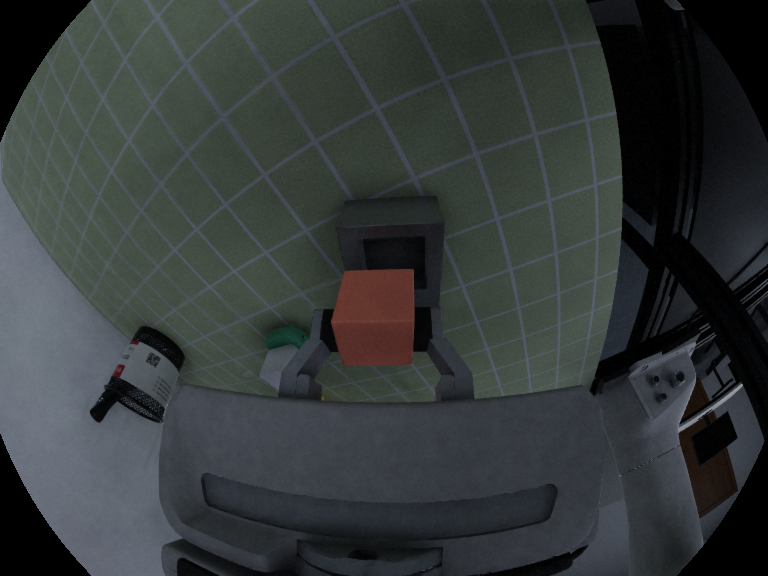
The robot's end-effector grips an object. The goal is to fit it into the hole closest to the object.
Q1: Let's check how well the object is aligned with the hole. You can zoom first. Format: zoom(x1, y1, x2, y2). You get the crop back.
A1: zoom(290, 230, 460, 400)
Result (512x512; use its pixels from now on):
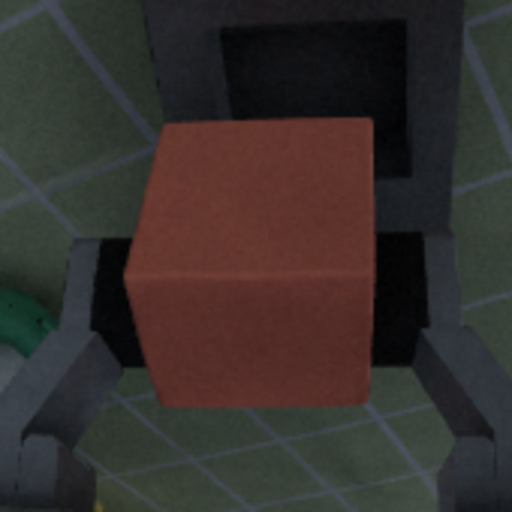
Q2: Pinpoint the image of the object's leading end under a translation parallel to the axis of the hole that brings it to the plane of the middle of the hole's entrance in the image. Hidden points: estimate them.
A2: (275, 132)
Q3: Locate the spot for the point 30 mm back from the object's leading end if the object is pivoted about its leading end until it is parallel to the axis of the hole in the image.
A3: (264, 330)
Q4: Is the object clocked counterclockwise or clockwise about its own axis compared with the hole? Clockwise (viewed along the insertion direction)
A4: Clockwise
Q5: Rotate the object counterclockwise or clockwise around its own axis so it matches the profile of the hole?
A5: Counterclockwise
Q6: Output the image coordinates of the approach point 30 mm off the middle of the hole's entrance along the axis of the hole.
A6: (315, 222)
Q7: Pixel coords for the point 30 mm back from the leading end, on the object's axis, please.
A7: (262, 332)
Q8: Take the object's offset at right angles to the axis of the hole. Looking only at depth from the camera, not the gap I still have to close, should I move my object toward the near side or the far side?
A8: Toward the near side.
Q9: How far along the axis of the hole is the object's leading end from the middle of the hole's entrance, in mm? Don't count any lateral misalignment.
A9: 17 mm
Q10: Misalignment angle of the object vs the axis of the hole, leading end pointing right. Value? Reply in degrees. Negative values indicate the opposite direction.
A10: +1
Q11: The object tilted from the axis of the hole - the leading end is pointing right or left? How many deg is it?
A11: Right, 1°
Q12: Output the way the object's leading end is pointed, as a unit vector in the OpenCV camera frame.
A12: [0.04, -0.69, 0.72]
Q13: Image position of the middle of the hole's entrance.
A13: (315, 107)
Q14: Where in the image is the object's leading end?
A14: (271, 194)
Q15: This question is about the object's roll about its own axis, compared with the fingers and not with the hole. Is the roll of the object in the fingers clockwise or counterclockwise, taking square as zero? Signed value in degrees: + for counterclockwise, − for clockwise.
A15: -1
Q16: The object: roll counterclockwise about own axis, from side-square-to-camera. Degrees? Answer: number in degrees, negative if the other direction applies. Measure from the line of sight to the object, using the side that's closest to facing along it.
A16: +6
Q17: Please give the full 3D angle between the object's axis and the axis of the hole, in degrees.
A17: 1°
